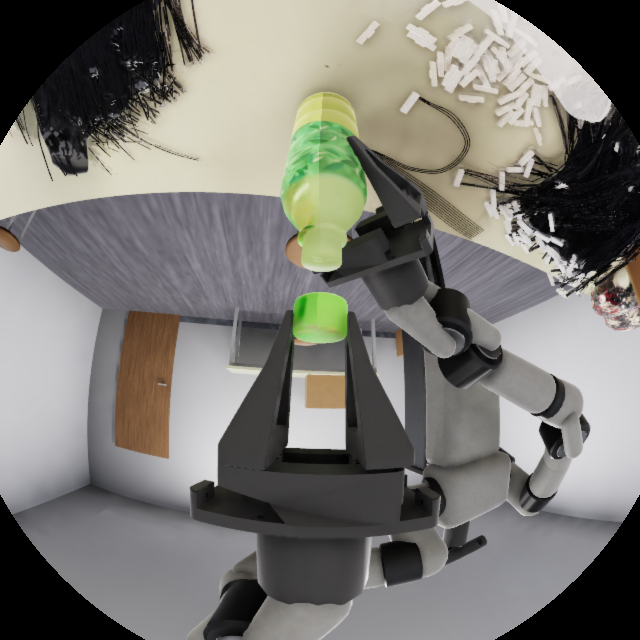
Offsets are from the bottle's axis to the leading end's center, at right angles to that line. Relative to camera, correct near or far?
Near
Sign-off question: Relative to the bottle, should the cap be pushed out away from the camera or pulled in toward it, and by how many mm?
In toward the camera, 3.3 mm
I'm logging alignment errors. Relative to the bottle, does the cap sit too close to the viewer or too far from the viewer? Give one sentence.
It sits too far from the viewer.
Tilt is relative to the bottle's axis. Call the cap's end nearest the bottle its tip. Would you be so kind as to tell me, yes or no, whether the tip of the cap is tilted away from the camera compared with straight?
Yes
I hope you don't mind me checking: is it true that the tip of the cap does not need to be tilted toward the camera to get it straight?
No
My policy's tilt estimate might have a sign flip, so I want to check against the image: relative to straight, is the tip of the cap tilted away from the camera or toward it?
The tip is tilted away from the camera.
